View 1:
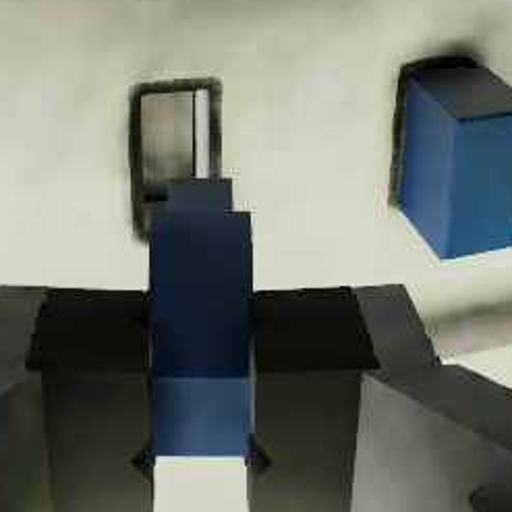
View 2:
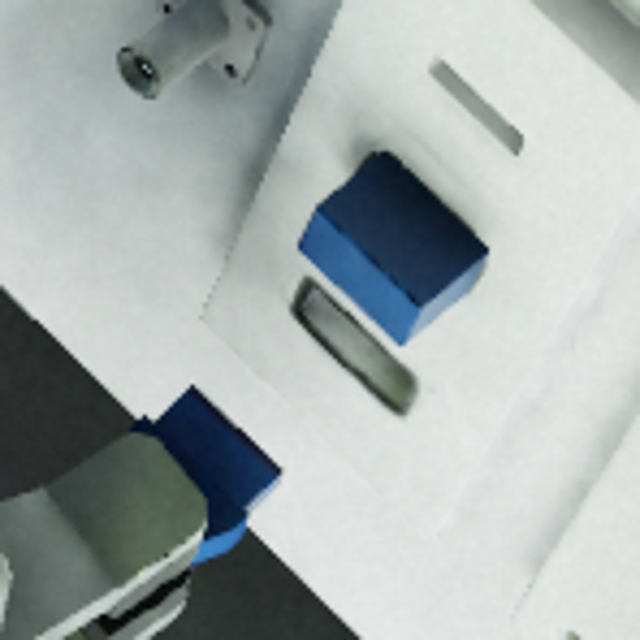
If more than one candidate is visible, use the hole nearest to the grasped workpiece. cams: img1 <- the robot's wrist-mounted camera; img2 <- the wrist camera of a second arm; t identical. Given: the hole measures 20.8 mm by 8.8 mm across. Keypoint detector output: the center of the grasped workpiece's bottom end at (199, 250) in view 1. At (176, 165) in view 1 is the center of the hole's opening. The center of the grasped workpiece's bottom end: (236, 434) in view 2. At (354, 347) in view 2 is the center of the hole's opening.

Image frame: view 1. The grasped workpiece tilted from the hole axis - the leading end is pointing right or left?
Right
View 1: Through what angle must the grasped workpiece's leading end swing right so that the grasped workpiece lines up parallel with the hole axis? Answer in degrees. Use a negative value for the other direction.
-11.4
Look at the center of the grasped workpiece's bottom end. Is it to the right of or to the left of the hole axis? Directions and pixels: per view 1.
Left
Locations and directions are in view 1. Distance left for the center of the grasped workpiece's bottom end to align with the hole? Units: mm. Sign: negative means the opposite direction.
-1.2
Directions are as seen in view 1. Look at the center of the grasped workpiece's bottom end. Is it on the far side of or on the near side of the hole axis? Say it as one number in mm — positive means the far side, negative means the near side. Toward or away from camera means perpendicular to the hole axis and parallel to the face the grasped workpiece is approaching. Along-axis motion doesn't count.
-2.1
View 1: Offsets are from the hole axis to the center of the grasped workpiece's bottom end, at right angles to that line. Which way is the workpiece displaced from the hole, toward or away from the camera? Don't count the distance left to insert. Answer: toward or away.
toward
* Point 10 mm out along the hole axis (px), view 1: (191, 203)
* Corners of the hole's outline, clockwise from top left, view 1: (140, 94), (210, 88), (209, 229), (143, 236)
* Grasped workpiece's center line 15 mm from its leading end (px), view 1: (199, 337)
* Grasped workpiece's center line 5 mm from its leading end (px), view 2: (212, 457)
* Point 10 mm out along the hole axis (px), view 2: (308, 386)
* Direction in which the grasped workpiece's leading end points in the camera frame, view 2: [0.70, -0.68, 0.21]
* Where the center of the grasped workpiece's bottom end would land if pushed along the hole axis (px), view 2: (343, 345)
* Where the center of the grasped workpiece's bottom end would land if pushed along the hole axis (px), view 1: (162, 154)
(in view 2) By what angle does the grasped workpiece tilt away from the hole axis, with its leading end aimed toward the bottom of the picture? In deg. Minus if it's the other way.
-3.5
